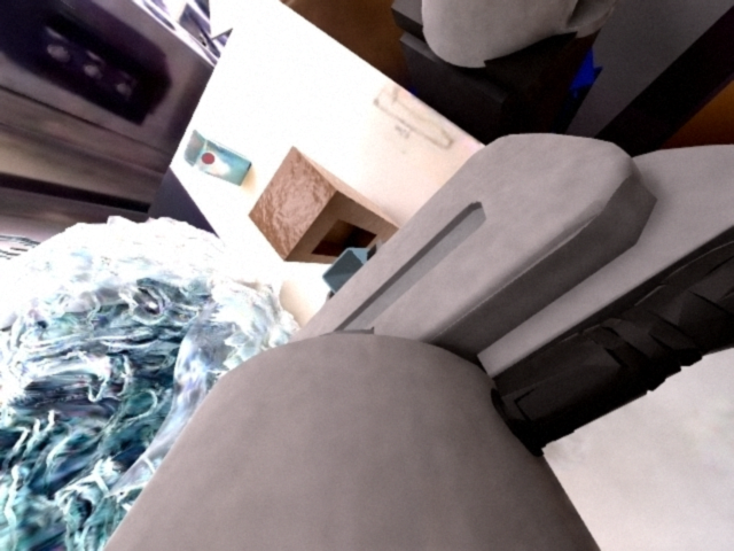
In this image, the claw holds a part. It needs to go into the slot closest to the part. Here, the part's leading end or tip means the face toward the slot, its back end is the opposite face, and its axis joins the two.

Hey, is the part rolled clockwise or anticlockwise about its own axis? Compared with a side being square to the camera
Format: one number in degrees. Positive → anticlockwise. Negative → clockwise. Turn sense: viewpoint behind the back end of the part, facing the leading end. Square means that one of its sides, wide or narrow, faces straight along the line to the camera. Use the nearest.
+18
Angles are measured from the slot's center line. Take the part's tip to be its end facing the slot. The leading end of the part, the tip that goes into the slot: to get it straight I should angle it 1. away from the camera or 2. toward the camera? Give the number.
1
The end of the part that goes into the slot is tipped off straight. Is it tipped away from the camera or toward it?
toward
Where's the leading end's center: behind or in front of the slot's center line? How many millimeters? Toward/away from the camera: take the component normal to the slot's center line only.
1.5 mm behind
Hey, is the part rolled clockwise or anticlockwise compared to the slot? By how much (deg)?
0 degrees
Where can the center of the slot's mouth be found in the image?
x=348, y=242
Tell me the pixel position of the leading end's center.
x=354, y=260
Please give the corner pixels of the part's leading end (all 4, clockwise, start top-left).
x=349, y=245, x=380, y=248, x=358, y=269, x=320, y=276
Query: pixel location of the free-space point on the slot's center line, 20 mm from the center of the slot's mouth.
x=364, y=260
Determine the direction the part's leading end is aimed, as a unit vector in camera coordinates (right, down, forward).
[-0.65, -0.74, 0.17]
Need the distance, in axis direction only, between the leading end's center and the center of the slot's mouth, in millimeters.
13.9
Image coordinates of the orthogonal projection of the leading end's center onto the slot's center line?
x=359, y=254
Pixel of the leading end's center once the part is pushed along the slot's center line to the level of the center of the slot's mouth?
x=344, y=248
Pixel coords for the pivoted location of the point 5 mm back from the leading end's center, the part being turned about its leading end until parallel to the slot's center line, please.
x=359, y=264
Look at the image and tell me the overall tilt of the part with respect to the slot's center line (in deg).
7
